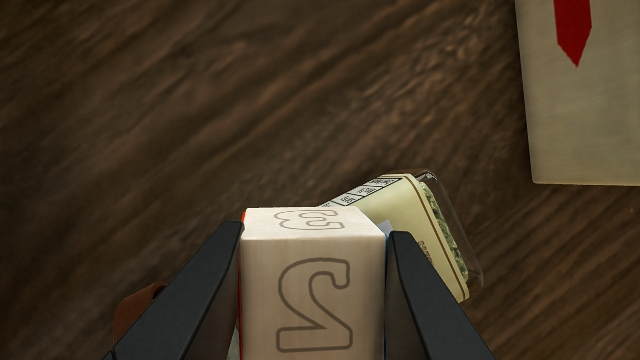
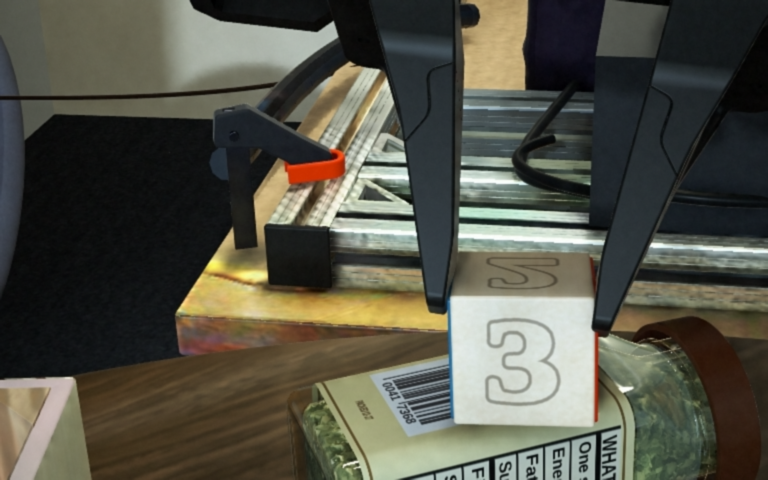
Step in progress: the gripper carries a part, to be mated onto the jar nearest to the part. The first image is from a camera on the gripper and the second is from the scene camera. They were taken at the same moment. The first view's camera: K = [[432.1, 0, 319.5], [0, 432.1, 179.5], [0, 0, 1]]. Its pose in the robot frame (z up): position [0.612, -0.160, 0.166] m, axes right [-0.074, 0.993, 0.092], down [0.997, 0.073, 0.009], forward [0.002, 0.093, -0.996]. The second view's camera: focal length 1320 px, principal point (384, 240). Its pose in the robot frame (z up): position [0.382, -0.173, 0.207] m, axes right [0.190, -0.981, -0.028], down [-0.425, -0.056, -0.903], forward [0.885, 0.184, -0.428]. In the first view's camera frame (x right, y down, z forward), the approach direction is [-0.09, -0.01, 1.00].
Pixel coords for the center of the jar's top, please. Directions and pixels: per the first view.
(320, 299)
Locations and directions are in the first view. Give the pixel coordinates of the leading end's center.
(302, 259)
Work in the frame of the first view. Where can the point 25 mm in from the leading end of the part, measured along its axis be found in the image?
(310, 295)
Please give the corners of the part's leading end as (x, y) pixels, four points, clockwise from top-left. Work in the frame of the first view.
(243, 207), (360, 205), (358, 308), (245, 313)
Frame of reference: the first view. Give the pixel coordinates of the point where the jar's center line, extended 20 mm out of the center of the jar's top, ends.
(328, 323)
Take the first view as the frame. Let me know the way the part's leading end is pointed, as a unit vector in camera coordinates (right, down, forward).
[-0.11, -0.13, 0.99]
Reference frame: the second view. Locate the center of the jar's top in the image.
(501, 383)
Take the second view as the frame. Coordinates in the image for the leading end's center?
(524, 397)
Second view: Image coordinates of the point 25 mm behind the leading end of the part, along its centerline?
(524, 292)
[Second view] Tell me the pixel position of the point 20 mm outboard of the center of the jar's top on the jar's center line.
(502, 307)
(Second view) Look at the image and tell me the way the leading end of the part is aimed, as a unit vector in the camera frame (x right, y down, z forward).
[0.03, 0.95, 0.32]
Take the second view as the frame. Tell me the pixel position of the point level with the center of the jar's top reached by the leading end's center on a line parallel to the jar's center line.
(523, 412)
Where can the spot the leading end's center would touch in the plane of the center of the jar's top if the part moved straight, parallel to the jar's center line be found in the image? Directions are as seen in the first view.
(302, 256)
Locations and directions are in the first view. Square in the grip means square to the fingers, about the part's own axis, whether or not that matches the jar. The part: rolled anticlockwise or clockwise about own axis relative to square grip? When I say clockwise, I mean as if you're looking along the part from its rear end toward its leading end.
Anticlockwise
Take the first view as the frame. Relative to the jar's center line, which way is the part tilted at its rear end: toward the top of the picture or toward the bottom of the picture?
Down
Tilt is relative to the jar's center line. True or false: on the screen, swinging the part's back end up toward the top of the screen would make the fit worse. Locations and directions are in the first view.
False
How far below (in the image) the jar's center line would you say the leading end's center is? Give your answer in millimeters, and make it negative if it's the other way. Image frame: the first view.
-12
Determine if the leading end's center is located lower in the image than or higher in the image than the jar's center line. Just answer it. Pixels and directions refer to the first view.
Higher
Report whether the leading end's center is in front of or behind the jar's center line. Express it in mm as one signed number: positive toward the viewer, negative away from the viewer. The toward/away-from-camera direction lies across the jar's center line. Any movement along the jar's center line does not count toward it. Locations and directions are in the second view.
12
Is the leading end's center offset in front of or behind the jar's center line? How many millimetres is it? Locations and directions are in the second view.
In front, 12 mm
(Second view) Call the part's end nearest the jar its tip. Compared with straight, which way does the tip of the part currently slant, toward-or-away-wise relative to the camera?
Toward the camera
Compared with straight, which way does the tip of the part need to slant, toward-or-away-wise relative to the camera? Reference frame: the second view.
Away from the camera
